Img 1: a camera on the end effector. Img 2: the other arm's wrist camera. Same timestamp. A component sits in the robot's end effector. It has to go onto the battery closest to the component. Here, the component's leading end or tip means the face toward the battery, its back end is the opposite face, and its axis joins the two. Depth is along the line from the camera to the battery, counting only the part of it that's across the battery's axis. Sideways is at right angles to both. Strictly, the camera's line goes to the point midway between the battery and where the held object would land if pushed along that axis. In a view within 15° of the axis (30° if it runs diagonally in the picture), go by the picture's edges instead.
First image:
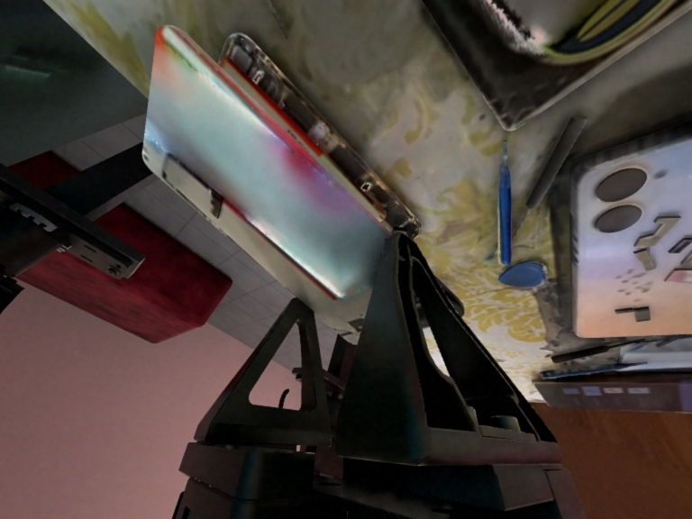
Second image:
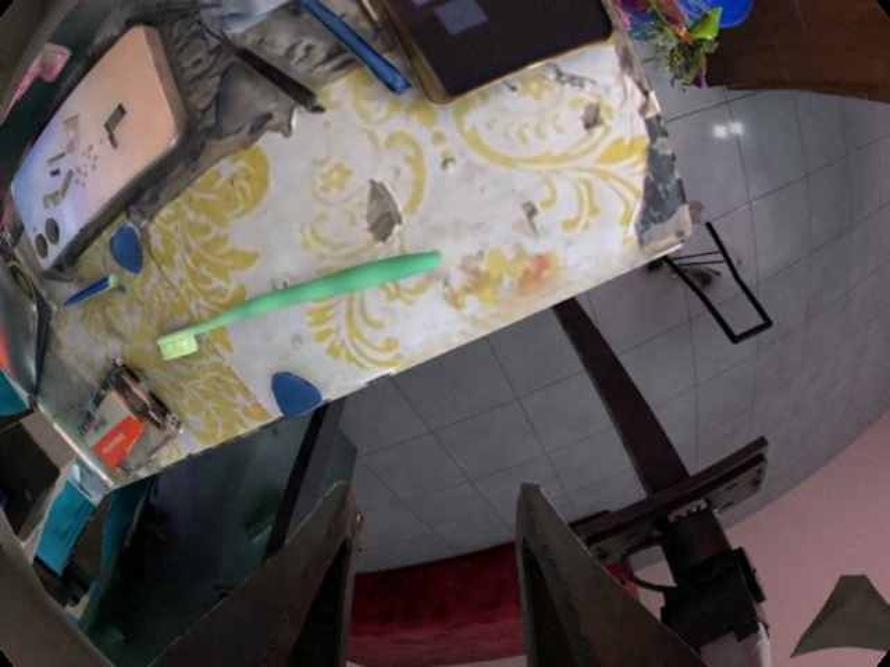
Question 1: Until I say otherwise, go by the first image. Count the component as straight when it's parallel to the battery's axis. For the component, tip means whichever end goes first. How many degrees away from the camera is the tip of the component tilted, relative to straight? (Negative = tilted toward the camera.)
3°
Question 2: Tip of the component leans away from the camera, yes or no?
Yes
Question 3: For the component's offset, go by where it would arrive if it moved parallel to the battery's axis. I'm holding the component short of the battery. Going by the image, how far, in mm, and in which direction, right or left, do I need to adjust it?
20.3 mm, left
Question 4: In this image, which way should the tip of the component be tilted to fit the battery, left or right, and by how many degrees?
Left, 9 degrees
